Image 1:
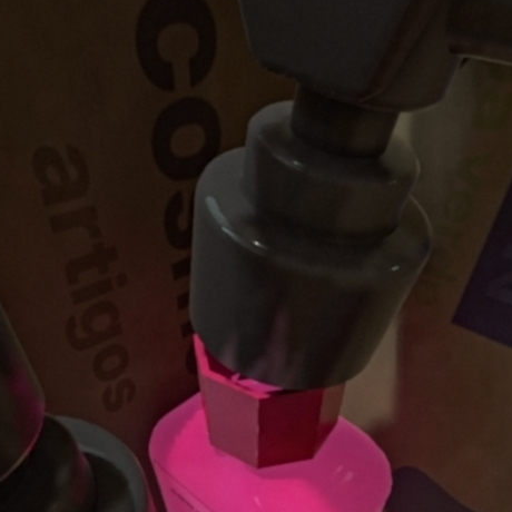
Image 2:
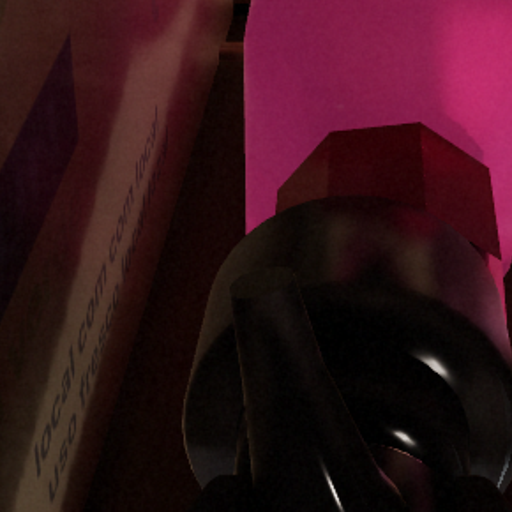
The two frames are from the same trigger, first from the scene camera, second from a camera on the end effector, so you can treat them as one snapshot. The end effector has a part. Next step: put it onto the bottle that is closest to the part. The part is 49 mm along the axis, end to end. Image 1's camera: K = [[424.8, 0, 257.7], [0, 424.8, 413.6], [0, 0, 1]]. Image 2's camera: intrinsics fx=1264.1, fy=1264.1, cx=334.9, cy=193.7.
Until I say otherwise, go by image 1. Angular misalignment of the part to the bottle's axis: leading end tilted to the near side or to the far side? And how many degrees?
Far side, 7°

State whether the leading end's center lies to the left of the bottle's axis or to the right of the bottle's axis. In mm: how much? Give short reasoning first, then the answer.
Leading end at (285, 316), bottle at (271, 343)
Gap along the axis ≈ 3.9 mm
Pushed straight on, it lands at (284, 333)
Its miss has a component of 12.3 px right
Scale that way ≈ 5.28 px/mm
Offset = 12.3 / 5.28 = 2.3 mm
Answer: Right, 2.3 mm

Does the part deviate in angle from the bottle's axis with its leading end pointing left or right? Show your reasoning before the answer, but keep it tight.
Leading end at (285, 316)
30 mm back along its center line: (336, 139)
If it were straight, that would be at (298, 124)
The difference has a component of 38.0 px right
At about 7.59 px/mm, that's 38.0 / 7.59 = 5.0 mm
Its rear end leans asin(5.0 / 30) = 10° that way, so its leading end points left
Answer: Left

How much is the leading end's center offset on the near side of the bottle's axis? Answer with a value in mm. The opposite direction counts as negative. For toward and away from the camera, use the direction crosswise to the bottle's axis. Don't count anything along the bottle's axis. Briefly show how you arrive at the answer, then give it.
Image 1: leading end at (285, 316), bottle at (271, 343)
Image 2: leading end at (354, 331), bottle at (389, 309)
Let g be the gap along the axis, d the offset away from image 1's camera, and s the offset to the right in image 1
s ≈ 2.3 mm
In image 1 it looks 5.1 mm out along the axis: 0.8 g + 0.6 d - 0.01 s = 5.1
In image 2 it looks -4.2 mm across the axis (right is positive): -0.83 d - 0.56 s = -4.2
Solving: g = 3.8 mm, d = 3.5 mm
Answer: -3.5

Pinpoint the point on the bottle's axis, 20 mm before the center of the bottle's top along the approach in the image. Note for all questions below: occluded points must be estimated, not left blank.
(276, 237)

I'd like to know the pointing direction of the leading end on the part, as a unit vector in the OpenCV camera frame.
[-0.17, 0.58, 0.80]

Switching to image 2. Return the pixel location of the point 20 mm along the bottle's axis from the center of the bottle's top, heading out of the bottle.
(391, 431)

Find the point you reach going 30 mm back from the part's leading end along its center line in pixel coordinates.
(352, 487)

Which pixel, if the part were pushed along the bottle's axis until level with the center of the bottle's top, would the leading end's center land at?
(354, 310)
